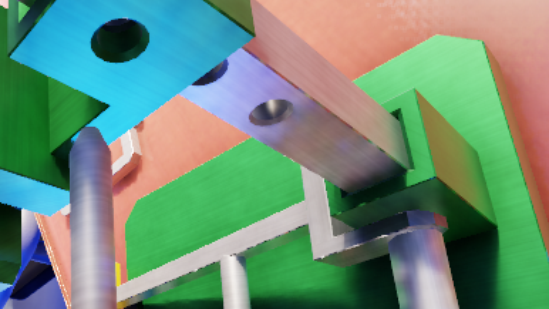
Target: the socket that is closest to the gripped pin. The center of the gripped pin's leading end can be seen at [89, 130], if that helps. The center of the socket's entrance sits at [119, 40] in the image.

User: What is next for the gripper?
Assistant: Shift the gripped pin 0.5 cm to the right and 0.3 cm nearer to the camera. Then slide it straight in.
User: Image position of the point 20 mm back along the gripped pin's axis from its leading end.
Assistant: [92, 260]
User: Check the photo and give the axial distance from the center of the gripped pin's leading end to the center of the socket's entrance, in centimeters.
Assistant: 1.3 cm
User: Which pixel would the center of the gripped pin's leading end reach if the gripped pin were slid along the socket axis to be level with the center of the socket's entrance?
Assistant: [86, 56]
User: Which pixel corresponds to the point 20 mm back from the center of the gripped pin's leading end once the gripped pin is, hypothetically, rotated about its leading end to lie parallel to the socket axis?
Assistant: [96, 260]
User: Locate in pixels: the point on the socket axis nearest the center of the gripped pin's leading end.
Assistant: [125, 116]
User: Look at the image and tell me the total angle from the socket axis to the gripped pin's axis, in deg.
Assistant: 2 degrees
